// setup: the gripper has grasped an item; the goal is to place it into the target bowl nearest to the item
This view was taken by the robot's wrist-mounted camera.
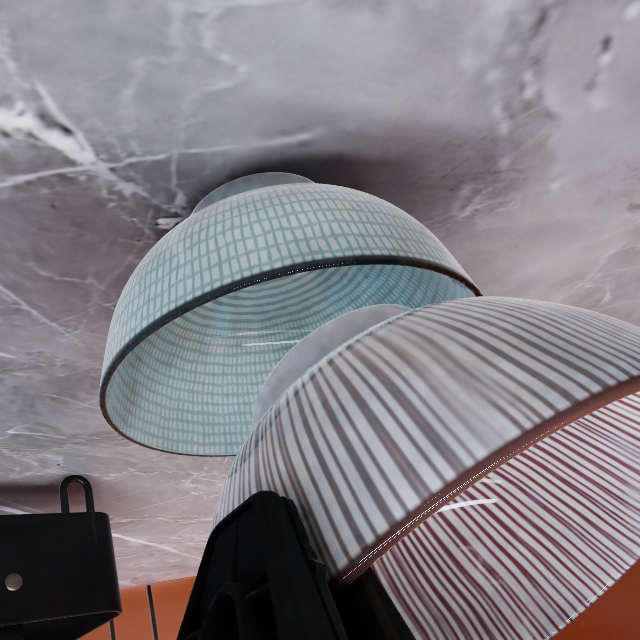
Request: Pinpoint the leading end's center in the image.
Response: (344,383)

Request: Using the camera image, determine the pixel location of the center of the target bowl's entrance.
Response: (300,376)

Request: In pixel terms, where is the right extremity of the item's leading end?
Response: (431,334)

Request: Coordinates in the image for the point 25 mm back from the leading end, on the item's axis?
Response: (402,461)

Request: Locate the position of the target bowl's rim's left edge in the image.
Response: (118,429)

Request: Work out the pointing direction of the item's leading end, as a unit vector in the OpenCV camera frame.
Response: [-0.48, -0.62, 0.62]

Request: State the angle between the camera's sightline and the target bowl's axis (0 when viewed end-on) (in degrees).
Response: 66

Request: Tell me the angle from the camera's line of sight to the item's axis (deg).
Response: 57

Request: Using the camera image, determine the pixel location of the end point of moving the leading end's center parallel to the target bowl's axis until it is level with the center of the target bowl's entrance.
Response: (324,316)

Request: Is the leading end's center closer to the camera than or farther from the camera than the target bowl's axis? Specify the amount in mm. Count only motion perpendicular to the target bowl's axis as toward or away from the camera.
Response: 31.6 mm closer

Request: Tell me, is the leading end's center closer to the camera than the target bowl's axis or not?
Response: Yes

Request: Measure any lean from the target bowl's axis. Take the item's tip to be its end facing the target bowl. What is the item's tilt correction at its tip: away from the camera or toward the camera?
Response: The tip needs 12° toward the camera.

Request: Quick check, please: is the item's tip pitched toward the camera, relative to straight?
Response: No

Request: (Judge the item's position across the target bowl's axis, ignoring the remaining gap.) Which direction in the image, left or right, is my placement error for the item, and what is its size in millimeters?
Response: Right, 10.6 mm

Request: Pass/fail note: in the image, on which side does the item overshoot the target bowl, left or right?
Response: Right

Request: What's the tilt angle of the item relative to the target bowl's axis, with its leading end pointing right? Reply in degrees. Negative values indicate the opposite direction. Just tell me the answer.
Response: -16

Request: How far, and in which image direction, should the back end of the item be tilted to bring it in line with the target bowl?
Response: 16° to the left
